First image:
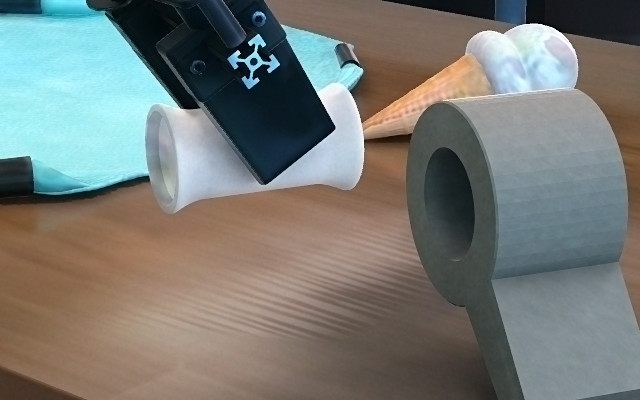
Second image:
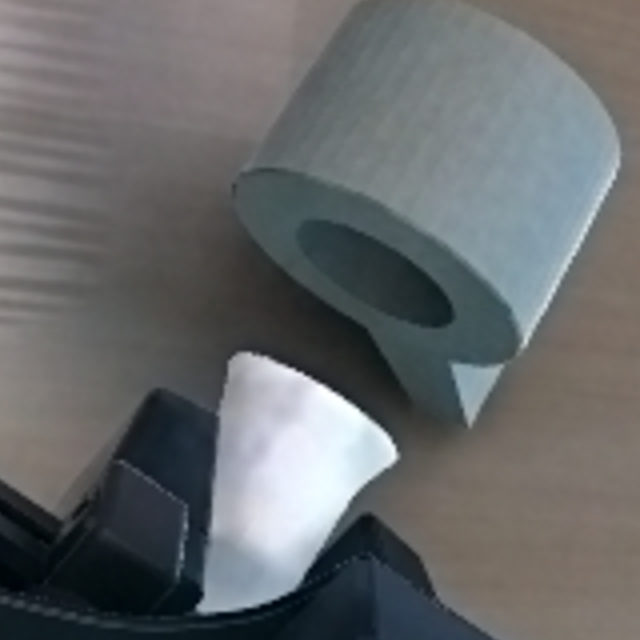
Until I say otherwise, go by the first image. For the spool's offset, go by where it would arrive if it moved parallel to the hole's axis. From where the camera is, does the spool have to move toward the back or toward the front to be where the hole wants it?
back

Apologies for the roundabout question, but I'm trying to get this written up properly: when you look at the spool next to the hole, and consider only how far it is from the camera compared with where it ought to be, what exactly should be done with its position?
Move it farther from the camera

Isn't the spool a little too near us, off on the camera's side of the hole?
Yes

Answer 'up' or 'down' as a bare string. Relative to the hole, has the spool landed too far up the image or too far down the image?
up

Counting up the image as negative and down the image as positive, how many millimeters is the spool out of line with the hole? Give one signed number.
-22 mm
